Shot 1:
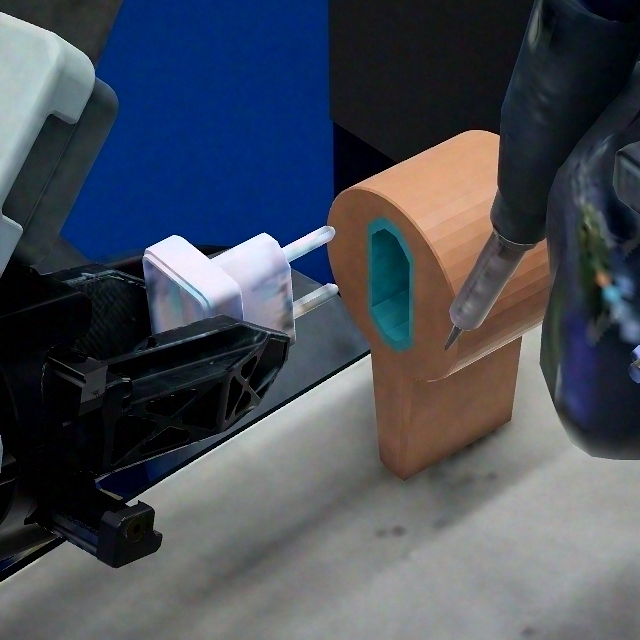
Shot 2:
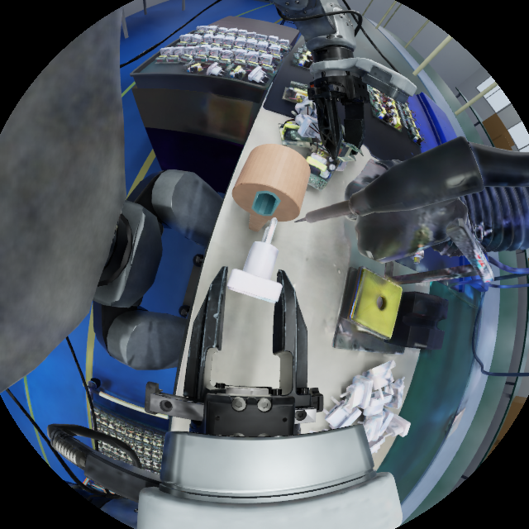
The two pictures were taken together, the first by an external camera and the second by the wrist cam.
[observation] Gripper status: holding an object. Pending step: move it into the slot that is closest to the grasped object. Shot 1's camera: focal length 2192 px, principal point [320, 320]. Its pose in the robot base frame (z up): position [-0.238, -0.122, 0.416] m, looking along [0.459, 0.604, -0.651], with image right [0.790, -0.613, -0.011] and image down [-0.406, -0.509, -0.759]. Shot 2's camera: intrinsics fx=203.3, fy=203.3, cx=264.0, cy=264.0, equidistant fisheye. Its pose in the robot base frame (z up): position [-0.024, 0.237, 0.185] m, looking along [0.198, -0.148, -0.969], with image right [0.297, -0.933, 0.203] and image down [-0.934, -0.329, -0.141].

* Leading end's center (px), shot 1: [334, 259]
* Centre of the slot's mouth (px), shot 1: [390, 285]
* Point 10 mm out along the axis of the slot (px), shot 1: [361, 300]
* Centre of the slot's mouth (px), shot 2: [264, 204]
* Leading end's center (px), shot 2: [271, 223]
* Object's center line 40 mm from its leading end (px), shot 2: [252, 282]
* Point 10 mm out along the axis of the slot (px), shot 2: [261, 215]
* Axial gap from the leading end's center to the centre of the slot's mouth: 24.2 mm
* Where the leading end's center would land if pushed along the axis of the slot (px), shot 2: [281, 193]
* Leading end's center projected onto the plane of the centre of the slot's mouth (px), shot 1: [407, 222]
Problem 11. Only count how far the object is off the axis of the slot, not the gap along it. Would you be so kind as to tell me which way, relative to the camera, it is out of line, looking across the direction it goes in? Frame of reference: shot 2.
Toward the camera
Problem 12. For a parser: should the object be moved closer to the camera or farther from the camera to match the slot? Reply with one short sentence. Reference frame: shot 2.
It should be moved farther from the camera.
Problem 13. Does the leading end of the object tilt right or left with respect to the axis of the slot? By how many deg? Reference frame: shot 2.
0°
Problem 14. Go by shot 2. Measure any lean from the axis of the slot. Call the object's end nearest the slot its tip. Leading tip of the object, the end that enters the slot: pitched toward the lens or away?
Toward the lens
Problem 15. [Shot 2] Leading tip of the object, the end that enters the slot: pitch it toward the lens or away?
Away
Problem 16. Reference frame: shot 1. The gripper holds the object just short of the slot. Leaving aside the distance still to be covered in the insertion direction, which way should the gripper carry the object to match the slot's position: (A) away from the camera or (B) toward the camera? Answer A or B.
A
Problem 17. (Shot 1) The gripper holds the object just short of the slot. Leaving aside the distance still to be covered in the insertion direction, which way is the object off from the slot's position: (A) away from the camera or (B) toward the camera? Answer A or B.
B
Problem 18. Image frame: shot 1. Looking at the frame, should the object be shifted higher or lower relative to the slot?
Lower
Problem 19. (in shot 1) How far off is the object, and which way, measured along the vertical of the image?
12.8 mm toward the top
